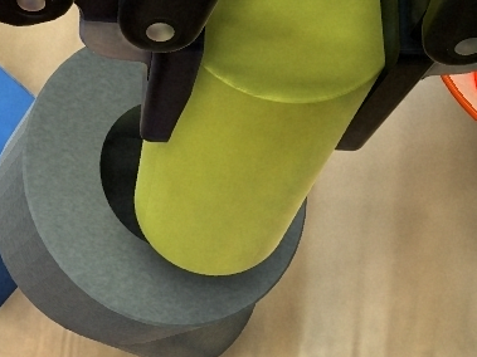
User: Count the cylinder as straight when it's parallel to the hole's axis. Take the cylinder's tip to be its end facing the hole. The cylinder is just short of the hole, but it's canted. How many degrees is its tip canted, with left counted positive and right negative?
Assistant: -16°

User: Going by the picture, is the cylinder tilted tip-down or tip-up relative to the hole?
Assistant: tip-down

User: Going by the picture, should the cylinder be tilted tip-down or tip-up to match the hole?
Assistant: tip-up

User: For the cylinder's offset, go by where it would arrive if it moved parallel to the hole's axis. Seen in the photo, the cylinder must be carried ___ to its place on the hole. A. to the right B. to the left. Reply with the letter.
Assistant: B

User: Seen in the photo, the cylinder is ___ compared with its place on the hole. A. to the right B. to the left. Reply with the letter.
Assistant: A

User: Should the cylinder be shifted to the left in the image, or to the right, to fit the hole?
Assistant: It should be shifted to the left.

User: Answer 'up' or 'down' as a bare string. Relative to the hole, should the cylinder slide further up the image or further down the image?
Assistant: up

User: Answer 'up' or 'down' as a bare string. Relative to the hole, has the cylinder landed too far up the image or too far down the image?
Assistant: down

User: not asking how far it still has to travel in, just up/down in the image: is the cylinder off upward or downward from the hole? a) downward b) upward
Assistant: a
